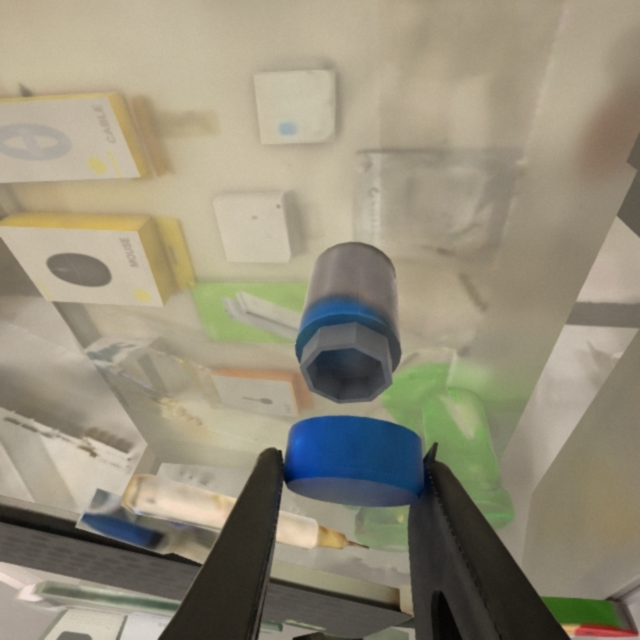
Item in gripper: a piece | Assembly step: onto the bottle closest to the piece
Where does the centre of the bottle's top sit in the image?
(345, 376)

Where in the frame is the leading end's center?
(354, 440)

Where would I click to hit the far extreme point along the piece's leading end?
(352, 458)

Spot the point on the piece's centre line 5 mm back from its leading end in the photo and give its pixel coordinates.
(352, 466)

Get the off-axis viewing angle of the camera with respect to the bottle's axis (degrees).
49.7

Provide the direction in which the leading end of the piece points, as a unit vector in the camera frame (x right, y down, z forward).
[0.10, -0.82, 0.57]

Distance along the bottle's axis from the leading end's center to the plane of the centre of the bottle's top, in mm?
14.2 mm

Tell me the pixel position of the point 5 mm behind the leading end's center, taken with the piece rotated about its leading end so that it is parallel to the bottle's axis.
(353, 463)

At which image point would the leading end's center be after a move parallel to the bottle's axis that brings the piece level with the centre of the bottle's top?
(356, 383)

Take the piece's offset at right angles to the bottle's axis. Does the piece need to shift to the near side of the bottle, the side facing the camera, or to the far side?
near

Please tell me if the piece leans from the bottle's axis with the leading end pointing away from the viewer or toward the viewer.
toward

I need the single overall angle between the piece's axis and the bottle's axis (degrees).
13.8
